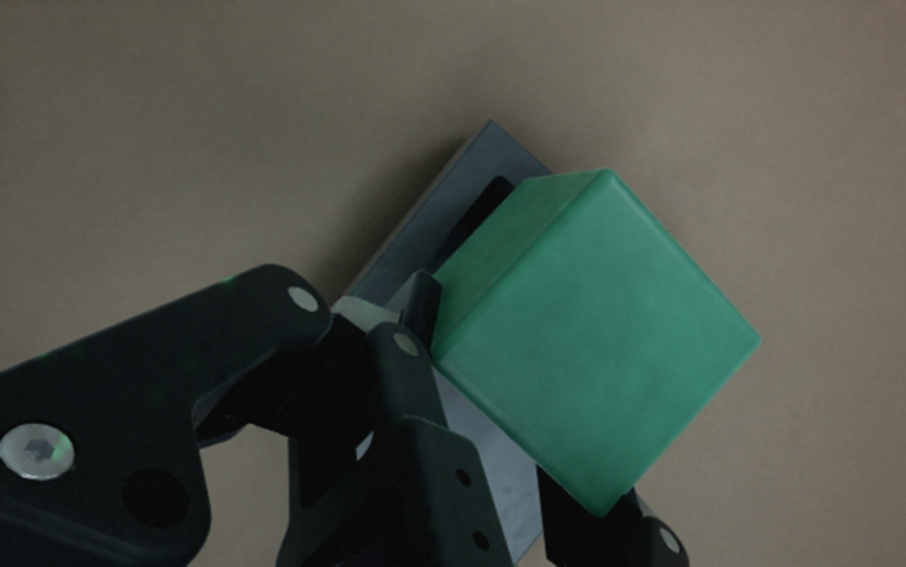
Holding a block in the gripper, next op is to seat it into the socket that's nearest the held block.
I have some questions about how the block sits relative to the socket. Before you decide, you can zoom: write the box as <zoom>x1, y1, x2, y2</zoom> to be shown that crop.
<zoom>290, 97, 760, 567</zoom>
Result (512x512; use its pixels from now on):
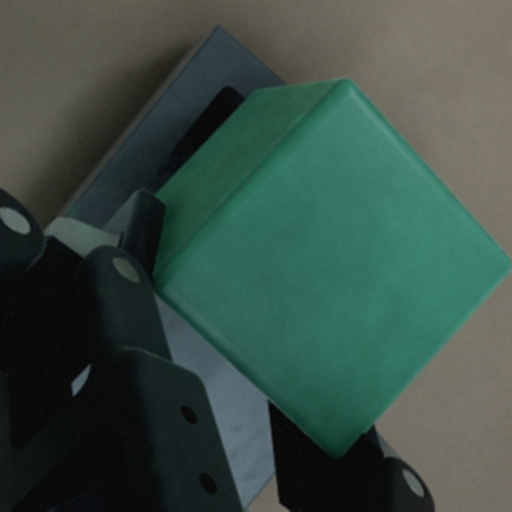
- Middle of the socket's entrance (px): [239, 222]
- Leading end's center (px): [255, 232]
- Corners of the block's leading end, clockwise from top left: [256, 86], [388, 227], [254, 371], [111, 238]
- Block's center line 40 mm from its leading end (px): [322, 265]
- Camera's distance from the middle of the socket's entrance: 18.3 cm
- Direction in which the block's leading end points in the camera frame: [-0.21, -0.11, 0.97]
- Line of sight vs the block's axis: 20°
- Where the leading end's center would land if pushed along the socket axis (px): [246, 226]

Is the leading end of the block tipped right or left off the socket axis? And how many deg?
Left, 5°

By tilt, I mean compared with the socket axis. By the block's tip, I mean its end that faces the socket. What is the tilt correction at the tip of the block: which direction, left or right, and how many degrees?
Right, 5°

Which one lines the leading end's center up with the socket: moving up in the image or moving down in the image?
Up

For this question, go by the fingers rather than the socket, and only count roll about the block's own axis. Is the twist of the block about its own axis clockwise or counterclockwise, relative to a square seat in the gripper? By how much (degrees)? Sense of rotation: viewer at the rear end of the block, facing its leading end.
Clockwise, 6°

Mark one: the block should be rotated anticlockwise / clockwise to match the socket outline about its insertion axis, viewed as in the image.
anticlockwise

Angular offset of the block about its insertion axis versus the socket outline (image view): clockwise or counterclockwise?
clockwise
